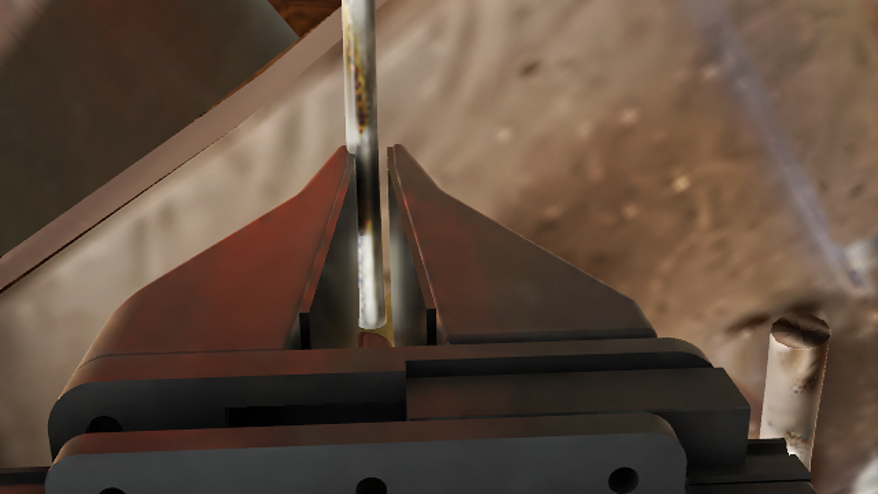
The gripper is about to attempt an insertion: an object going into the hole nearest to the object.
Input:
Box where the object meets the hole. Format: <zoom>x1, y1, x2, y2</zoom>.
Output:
<zoom>240, 190, 440, 390</zoom>
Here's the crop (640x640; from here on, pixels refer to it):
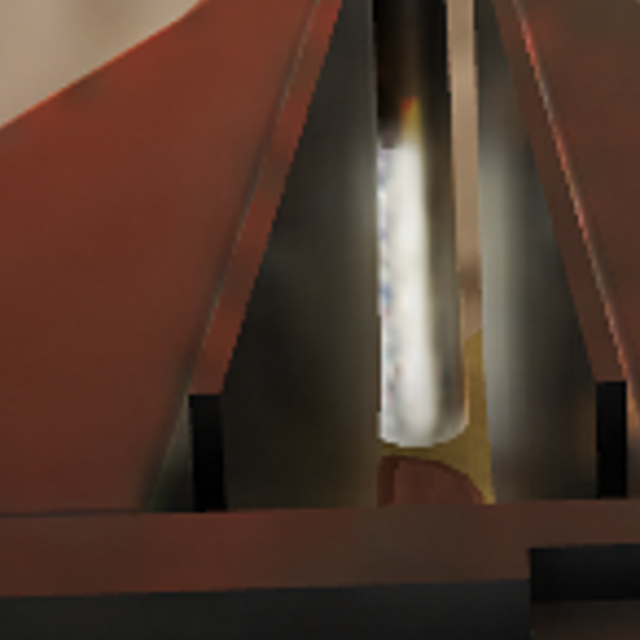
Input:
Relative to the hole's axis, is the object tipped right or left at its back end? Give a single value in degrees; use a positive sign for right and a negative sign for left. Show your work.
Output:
Leading end at (417, 419)
20 mm back along its center line: (405, 102)
If it were straight, that would be at (458, 112)
The difference has a component of 54.3 px left
At about 19.0 px/mm, that's 54.3 / 19.0 = 2.9 mm
Its back end leans asin(2.9 / 20) = 8° that way, so its leading end points right
=> -8
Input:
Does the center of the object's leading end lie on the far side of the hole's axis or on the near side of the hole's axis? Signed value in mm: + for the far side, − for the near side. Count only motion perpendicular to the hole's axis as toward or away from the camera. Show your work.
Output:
Leading end at (417, 419), hole at (414, 496)
Gap along the axis ≈ 1.4 mm
Pushed straight in, it lands at (414, 440)
Its miss has a component of 55.4 px to the far side
Scale that way ≈ 10.8 px/mm
Offset = 55.4 / 10.8 = 5.1 mm
=> +5.1
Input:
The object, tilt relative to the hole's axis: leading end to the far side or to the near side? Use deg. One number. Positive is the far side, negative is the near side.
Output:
-2
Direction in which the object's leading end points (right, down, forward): [0.00, 0.87, 0.49]
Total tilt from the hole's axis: 8 degrees
